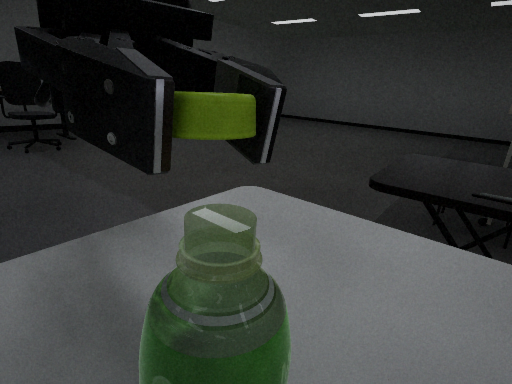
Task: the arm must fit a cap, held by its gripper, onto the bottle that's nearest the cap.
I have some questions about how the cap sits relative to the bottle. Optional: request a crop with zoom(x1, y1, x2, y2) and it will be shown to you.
zoom(110, 60, 340, 290)
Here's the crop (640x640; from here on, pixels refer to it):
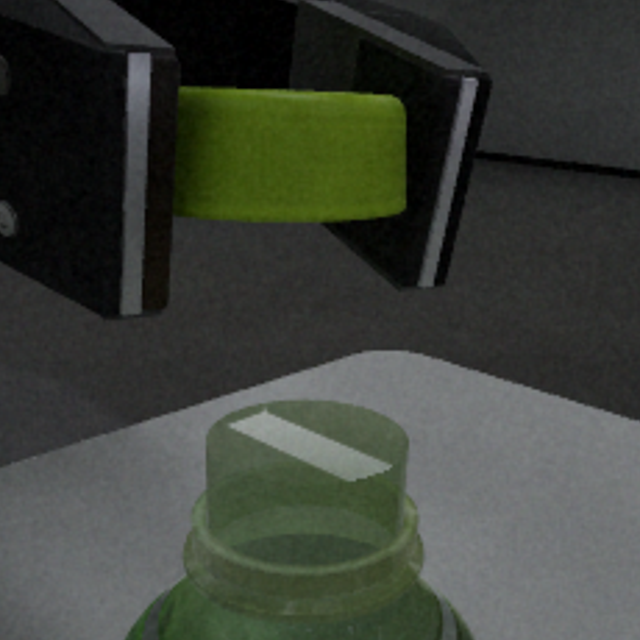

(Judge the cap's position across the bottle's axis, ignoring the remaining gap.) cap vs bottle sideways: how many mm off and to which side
4.7 mm, left

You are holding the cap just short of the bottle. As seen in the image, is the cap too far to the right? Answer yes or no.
No

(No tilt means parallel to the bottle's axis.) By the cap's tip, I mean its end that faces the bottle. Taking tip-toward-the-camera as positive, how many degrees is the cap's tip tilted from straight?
3 degrees

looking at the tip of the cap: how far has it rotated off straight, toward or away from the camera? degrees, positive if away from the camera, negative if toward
-3°
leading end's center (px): [274, 204]
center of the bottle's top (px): [308, 437]
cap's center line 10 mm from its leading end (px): [273, 113]
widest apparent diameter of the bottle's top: 204 px
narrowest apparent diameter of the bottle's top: 85 px
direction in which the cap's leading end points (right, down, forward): [-0.03, 0.95, 0.30]
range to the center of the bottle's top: 10.7 cm
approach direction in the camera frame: [-0.07, 0.94, 0.33]
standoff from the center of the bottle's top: 29.3 mm
